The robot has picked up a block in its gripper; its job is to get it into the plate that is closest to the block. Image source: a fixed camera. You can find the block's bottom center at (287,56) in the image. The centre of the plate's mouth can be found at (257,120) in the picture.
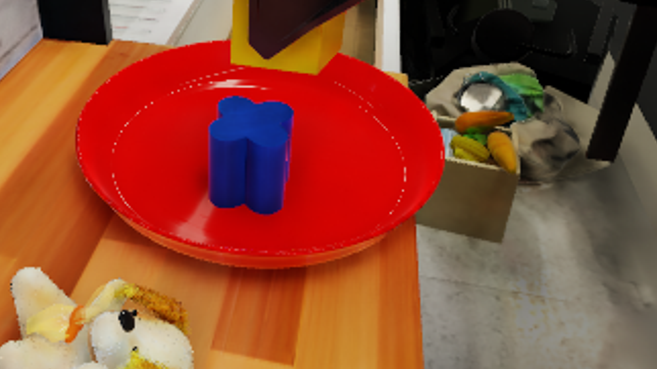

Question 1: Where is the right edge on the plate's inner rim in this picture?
(437,132)
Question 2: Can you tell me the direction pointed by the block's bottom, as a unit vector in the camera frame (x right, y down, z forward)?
[-0.02, 0.88, 0.48]
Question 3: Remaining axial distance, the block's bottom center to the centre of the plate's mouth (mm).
44.3 mm
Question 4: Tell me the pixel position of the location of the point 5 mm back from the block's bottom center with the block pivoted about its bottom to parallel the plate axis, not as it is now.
(287,46)
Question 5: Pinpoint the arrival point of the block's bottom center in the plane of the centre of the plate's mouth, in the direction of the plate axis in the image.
(281,135)
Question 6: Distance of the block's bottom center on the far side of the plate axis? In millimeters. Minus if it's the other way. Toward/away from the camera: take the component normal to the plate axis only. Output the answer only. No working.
-11.1
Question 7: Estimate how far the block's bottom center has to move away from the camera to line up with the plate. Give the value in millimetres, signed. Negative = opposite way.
11.1
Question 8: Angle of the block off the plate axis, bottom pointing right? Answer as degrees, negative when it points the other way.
-1
